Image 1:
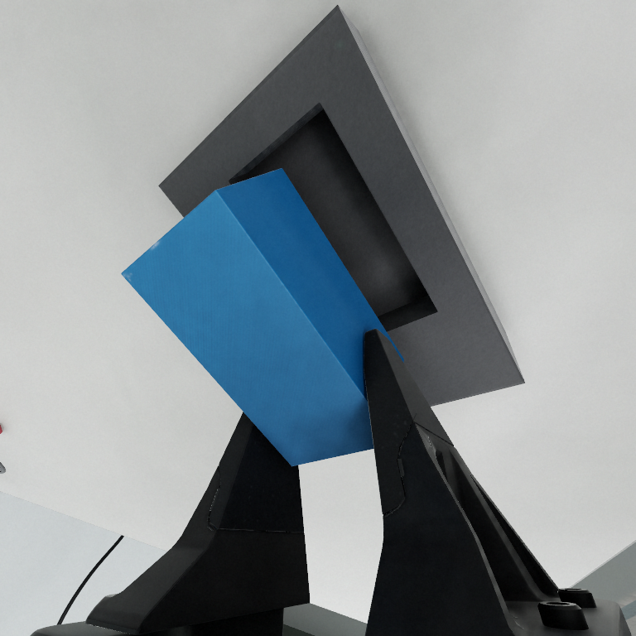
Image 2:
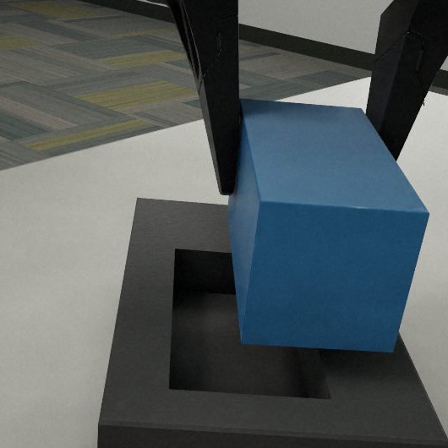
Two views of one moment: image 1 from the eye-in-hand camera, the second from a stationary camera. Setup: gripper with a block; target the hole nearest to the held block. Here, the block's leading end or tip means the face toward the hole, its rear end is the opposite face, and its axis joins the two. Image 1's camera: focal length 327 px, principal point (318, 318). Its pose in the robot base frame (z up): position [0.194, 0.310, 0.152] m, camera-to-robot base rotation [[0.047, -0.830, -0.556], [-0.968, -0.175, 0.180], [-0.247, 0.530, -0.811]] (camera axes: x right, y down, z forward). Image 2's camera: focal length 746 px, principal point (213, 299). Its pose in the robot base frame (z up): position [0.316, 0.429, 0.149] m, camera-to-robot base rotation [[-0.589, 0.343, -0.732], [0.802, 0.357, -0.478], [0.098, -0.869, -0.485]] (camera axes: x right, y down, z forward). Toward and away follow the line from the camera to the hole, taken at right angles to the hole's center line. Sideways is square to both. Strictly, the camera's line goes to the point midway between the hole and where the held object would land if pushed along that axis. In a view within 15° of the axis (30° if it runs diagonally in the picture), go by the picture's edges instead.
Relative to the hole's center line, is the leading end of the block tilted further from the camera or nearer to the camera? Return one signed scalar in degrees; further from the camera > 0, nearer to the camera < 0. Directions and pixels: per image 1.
2

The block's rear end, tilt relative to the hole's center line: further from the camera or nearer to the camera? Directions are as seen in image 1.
Nearer

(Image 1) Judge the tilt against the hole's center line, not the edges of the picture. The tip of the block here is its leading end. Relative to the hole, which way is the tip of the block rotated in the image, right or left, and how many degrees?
Right, 2 degrees

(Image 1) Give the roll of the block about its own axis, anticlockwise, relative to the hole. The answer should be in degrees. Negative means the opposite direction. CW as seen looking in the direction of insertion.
0

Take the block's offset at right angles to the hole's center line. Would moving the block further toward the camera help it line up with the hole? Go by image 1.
Yes
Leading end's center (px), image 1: (305, 296)
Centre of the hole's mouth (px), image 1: (336, 248)
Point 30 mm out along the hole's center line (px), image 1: (315, 284)
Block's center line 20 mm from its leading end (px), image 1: (287, 323)
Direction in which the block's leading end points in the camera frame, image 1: [0.26, -0.50, 0.83]
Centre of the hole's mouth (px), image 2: (241, 312)
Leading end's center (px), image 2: (298, 272)
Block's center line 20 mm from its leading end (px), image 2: (308, 212)
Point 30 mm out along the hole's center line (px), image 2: (253, 220)
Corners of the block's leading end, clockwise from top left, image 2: (226, 211), (339, 219), (393, 353), (241, 344)
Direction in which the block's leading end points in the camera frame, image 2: [-0.09, 0.85, 0.52]
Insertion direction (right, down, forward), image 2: [-0.10, 0.87, 0.49]
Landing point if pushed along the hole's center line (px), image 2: (292, 303)
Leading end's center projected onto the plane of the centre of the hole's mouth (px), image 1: (312, 283)

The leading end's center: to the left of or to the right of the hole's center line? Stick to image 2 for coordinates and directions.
Right

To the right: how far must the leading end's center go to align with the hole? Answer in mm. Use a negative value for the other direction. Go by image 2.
-15
